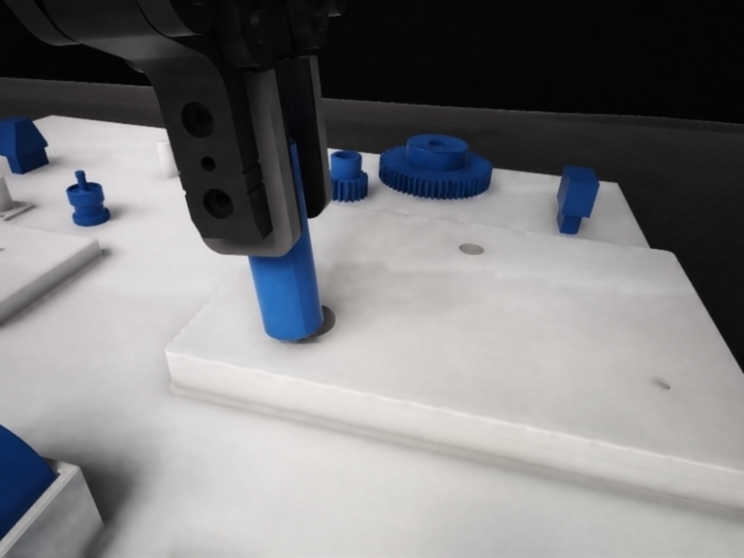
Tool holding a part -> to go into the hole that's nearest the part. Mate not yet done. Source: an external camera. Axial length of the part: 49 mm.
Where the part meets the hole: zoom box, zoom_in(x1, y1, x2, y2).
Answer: zoom_in(200, 220, 380, 400)
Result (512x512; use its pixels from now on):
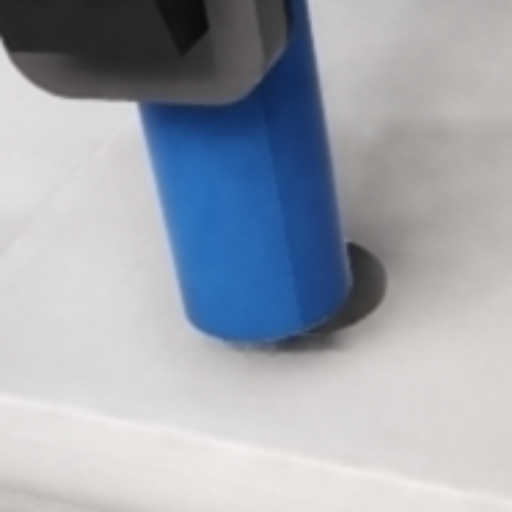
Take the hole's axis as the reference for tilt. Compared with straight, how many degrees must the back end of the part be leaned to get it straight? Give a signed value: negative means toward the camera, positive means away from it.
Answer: -4°
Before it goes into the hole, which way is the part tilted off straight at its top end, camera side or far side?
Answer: Far side
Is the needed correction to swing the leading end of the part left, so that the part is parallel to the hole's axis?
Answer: Yes
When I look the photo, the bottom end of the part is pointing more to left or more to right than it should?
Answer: right
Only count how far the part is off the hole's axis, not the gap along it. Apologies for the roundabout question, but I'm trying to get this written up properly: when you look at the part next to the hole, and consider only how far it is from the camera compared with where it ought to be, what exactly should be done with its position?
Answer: Move it farther from the camera
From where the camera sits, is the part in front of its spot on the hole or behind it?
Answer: in front
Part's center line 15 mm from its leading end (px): [242, 159]
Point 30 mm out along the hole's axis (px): [294, 15]
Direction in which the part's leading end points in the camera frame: [0.08, 0.87, 0.48]
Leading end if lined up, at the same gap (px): [302, 255]
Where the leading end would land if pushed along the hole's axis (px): [270, 323]
